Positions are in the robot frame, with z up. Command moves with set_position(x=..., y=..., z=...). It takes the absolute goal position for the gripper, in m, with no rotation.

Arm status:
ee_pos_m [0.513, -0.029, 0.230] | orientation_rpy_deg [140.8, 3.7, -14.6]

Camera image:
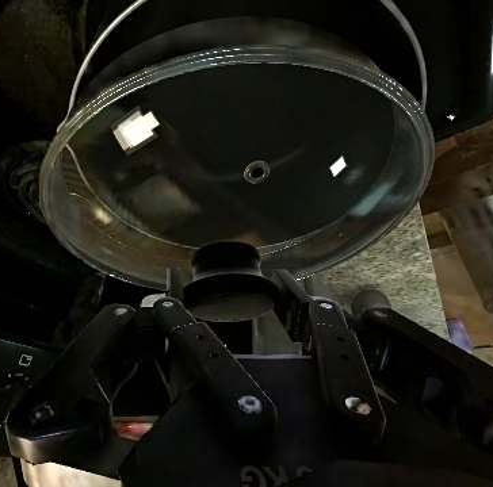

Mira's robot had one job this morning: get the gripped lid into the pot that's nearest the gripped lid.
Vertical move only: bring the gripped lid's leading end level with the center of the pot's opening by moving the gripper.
set_position(x=0.513, y=-0.029, z=0.218)
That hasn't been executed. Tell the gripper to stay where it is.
set_position(x=0.513, y=-0.029, z=0.230)
